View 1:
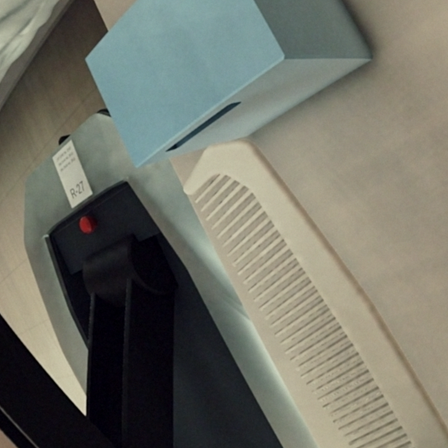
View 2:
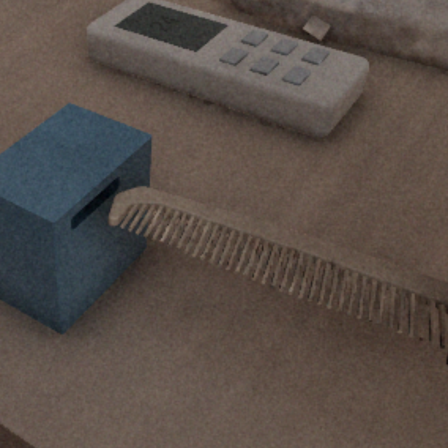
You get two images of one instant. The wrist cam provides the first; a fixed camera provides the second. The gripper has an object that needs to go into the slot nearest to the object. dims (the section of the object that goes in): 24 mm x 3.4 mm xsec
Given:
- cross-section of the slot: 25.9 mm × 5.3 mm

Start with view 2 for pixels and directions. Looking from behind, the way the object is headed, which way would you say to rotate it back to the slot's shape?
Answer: Counterclockwise.
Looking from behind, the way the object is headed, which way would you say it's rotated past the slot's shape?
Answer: Clockwise.
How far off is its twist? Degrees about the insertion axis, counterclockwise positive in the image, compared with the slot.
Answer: -9
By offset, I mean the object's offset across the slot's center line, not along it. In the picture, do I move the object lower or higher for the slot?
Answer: Move it lower in the picture.
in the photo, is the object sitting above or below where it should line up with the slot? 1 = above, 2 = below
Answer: 1
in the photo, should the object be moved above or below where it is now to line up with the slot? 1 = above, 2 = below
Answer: 2
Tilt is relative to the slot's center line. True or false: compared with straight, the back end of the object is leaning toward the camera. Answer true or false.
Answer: false
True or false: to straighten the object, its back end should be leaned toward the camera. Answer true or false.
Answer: true
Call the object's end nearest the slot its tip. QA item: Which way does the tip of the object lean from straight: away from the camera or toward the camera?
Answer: The tip leans 5° toward the camera.
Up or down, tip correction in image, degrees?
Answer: Up 4°
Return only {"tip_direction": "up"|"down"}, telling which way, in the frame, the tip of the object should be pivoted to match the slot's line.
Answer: {"tip_direction": "up"}
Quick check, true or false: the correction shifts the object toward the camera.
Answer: False
